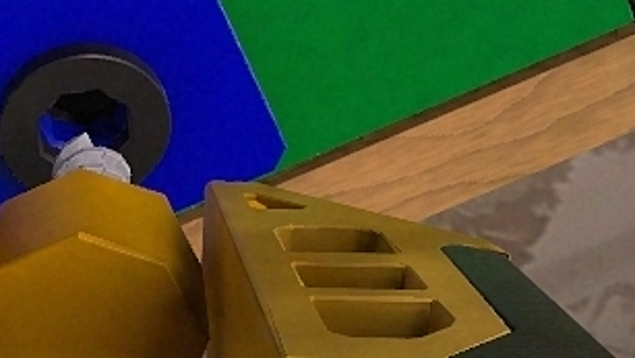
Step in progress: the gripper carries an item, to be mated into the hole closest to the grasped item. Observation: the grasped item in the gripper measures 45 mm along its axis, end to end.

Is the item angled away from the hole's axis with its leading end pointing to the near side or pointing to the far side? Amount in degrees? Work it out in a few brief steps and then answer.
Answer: If it were straight, the item would be seen about 35° from end-on
It's seen about 24° from end-on
Its rear end leans 35 - 24 = 11° to the near side, so its leading end points to the far side
Answer: far side, 11 degrees
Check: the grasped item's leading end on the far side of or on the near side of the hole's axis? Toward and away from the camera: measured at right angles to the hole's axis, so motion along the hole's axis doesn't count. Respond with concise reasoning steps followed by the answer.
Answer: Leading end at [91, 166], hole at [85, 131]
Gap along the axis ≈ 9.7 mm
Pushed straight in, it lands at [83, 126]
Its miss has a component of 5.5 px to the near side
Scale that way ≈ 6.16 px/mm
Offset = 5.5 / 6.16 = 0.9 mm
Answer: near side
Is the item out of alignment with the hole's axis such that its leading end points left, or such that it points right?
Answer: right
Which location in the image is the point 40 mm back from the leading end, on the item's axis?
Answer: [86, 323]
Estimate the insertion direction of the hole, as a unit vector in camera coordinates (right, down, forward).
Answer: [-0.10, -0.42, 0.90]
